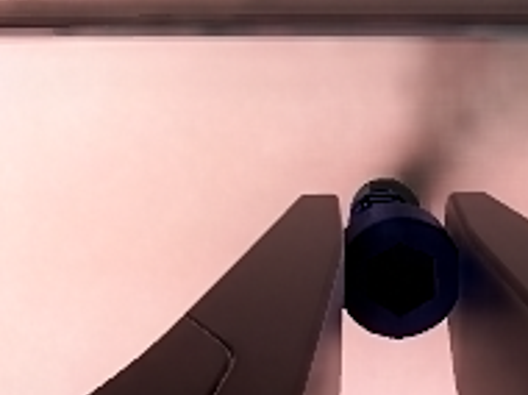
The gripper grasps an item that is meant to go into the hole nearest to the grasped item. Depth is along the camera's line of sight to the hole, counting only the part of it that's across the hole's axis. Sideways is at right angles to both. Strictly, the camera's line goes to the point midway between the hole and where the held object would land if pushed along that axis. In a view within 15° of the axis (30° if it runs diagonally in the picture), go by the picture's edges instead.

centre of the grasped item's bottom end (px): (380, 221)
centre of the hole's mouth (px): (385, 213)
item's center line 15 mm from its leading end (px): (389, 248)
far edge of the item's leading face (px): (365, 249)
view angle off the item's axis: 12.4°
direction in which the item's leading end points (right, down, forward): [0.06, -0.06, 1.00]
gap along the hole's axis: 3.4 mm
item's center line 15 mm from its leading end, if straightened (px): (359, 258)
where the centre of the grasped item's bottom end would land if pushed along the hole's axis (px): (384, 213)
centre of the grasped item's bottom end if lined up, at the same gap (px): (381, 220)

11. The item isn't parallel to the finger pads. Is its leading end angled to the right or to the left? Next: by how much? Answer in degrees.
0.5° right

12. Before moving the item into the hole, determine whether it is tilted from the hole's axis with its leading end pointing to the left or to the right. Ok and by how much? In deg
9.2° left

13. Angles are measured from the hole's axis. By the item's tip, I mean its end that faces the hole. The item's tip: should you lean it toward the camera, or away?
toward

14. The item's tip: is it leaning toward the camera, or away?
away
